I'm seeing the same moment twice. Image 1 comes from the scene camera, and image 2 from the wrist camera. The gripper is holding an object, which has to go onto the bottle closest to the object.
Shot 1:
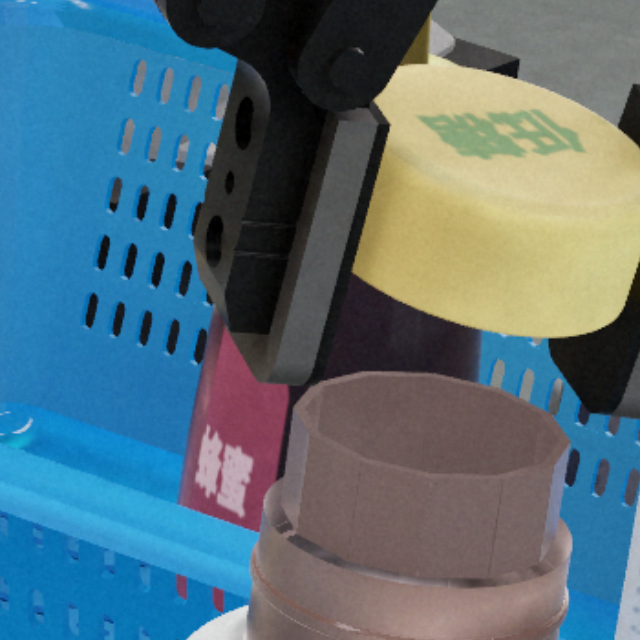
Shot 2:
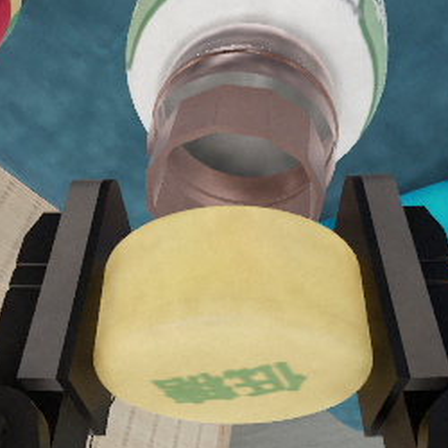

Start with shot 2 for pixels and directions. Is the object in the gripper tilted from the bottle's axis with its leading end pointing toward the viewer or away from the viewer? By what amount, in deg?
toward, 7°

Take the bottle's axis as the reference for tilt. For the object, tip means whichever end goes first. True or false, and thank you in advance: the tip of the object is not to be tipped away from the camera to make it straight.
False

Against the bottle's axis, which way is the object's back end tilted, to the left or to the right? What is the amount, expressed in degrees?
right, 7°

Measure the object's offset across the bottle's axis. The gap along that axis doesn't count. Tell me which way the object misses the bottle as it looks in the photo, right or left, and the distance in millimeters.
Right, 2.0 millimeters

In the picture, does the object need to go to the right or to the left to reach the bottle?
It needs to go to the left.

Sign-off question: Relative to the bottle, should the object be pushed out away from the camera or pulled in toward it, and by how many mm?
Out away from the camera, 2.1 mm

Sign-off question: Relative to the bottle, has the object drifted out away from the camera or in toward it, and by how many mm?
In toward the camera, 2.1 mm
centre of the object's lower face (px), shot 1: (467,255)
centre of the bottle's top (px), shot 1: (432,424)
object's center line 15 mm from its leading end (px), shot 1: (502,148)
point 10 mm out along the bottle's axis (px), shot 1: (443,350)
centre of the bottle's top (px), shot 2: (232,202)
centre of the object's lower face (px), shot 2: (231,285)
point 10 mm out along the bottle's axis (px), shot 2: (226,239)
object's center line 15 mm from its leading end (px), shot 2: (232,372)
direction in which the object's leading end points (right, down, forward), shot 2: [0.01, -0.83, 0.55]
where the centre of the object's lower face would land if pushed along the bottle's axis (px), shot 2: (244,196)
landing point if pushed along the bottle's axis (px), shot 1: (443,418)

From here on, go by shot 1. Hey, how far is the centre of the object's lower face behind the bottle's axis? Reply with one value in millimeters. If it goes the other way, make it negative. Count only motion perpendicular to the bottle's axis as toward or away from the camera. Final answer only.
2.5

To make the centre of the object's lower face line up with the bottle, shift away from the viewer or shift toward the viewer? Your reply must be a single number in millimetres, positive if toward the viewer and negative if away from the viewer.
2.5
